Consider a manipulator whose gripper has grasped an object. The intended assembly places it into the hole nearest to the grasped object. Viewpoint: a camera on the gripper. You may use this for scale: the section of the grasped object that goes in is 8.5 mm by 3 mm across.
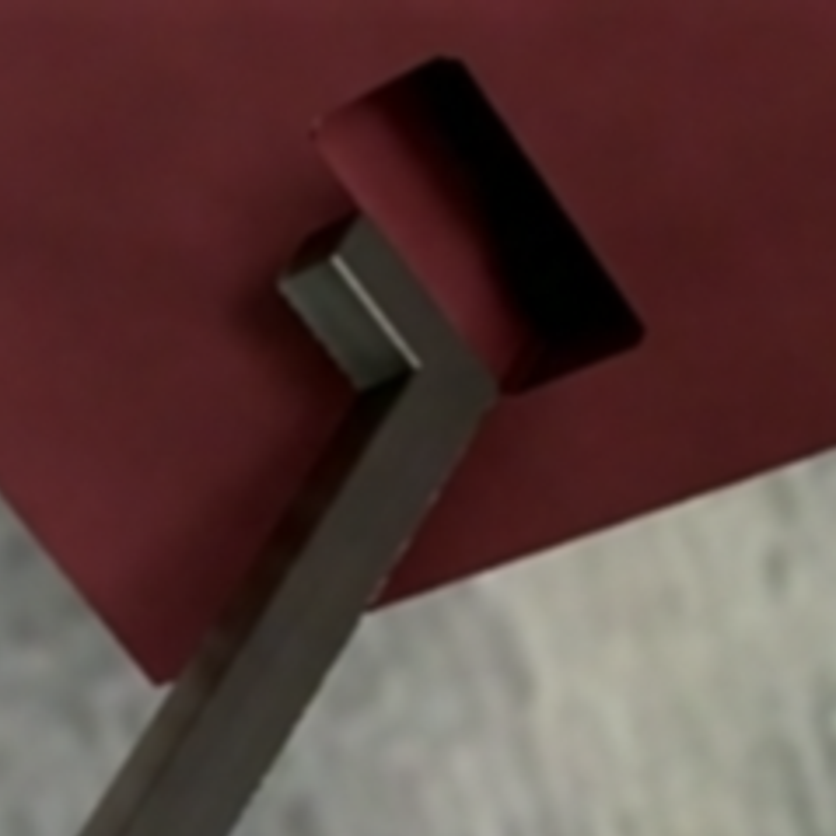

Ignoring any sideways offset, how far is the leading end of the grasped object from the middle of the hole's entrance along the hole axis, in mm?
0 mm

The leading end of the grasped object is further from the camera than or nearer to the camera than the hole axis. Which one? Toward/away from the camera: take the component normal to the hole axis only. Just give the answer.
further

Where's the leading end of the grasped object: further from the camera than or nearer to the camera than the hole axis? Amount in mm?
4 mm further

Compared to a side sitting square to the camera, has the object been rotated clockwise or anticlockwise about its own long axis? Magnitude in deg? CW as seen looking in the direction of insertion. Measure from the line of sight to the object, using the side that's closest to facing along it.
26° clockwise

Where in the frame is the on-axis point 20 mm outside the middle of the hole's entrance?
(229, 613)

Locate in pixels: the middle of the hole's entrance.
(477, 233)

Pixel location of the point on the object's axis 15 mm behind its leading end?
(228, 589)

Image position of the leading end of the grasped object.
(406, 310)

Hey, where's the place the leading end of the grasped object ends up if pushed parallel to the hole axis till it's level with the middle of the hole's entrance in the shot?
(411, 302)

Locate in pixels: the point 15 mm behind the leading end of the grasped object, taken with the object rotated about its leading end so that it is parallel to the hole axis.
(225, 585)
